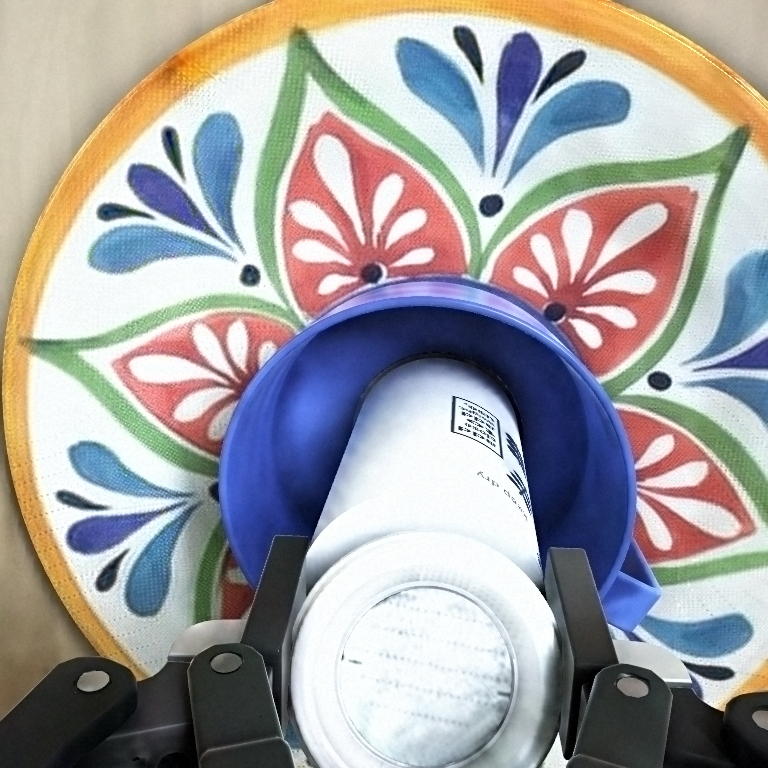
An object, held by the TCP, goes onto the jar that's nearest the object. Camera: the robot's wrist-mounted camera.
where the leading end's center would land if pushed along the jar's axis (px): (428, 624)
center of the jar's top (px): (420, 609)

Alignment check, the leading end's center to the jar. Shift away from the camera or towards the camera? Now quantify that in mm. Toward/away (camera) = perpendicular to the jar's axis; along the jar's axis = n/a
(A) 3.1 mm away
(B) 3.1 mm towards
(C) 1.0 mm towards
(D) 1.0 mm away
B

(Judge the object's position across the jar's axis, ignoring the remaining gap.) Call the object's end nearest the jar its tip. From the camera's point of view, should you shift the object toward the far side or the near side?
The near side
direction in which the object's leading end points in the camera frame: [0.00, 0.10, 1.00]
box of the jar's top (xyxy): [295, 492, 547, 717]

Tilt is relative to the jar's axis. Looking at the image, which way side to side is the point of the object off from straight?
Left

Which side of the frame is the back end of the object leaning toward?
Right
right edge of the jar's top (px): (548, 621)
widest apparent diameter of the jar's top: 254 px
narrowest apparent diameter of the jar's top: 225 px
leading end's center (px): (425, 673)
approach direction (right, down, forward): [0.08, -0.27, 0.96]

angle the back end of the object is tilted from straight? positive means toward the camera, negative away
+22°

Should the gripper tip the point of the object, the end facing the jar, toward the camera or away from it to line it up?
Toward the camera
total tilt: 22°
